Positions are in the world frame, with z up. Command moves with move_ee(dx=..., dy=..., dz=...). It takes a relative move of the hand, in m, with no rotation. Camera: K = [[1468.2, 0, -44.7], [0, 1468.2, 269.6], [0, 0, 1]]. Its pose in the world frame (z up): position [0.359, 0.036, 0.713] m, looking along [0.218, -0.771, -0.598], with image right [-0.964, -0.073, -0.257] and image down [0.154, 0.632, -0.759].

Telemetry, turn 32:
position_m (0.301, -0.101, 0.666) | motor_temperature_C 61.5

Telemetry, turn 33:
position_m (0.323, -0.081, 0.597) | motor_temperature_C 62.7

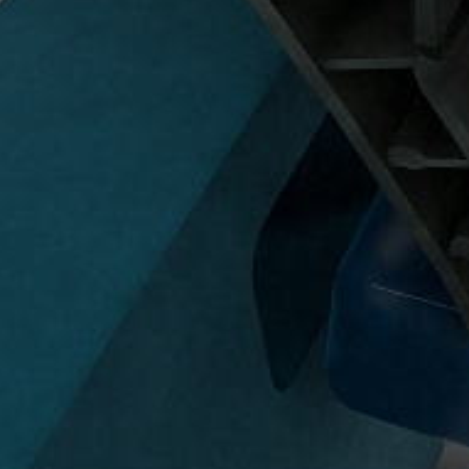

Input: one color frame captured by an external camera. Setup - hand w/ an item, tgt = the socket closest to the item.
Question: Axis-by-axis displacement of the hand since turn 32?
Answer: (0.022, 0.020, -0.069)
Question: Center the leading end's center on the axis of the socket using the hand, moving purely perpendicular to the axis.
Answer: move_ee(dx=0.000, dy=0.000, dz=0.002)
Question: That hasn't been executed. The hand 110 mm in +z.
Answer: move_ee(dx=0.000, dy=0.000, dz=0.110)
